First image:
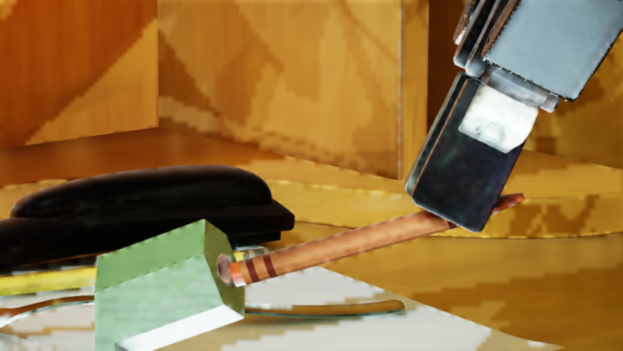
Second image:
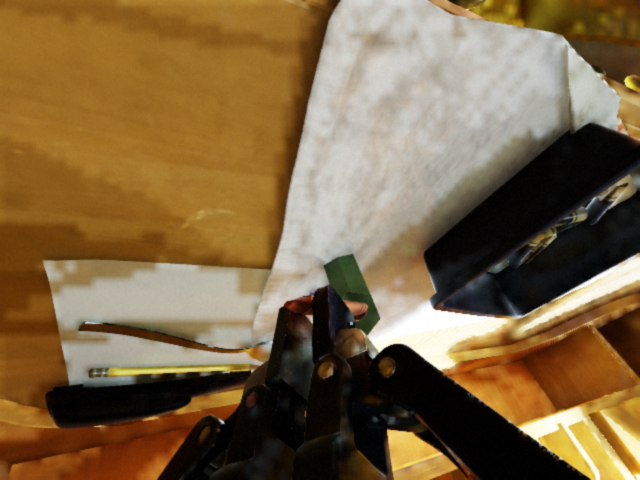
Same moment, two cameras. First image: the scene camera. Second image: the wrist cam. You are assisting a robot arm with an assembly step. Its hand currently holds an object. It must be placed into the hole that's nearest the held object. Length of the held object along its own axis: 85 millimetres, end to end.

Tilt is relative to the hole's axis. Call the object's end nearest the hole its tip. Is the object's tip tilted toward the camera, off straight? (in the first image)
Yes.

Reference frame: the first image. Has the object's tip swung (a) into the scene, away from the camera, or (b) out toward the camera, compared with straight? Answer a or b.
b

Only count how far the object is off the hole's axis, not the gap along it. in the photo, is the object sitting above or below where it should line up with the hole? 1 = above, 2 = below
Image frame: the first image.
2

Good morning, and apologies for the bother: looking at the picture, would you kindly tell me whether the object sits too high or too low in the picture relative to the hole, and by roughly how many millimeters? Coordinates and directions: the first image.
Too low, by 2.6 mm

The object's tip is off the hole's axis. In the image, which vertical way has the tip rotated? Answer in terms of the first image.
Up

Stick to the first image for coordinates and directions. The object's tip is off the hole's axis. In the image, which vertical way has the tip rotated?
Up

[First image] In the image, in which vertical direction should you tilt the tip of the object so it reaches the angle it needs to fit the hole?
Down

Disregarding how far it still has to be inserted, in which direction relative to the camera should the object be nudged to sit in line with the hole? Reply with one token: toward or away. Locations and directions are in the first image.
away

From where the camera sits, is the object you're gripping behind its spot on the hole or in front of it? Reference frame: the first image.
In front

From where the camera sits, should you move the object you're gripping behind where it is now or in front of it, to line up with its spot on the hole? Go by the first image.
Behind
